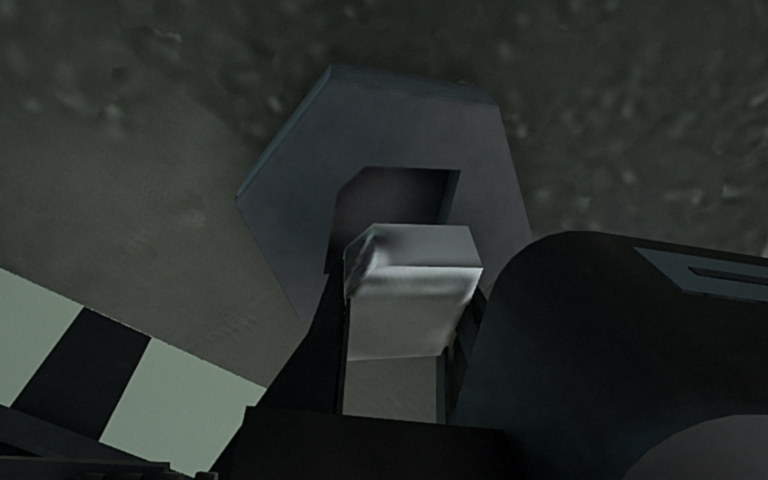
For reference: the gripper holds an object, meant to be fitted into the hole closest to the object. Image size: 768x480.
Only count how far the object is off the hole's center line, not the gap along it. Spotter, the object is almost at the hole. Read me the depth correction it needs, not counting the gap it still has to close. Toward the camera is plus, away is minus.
+7.0 mm
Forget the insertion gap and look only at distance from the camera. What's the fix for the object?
Move it toward the camera.
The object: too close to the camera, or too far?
Too far
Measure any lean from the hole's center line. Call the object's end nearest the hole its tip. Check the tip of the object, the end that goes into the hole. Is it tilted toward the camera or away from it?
Toward the camera
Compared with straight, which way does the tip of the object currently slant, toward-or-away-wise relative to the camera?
Toward the camera
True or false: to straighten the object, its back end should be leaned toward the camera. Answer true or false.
true
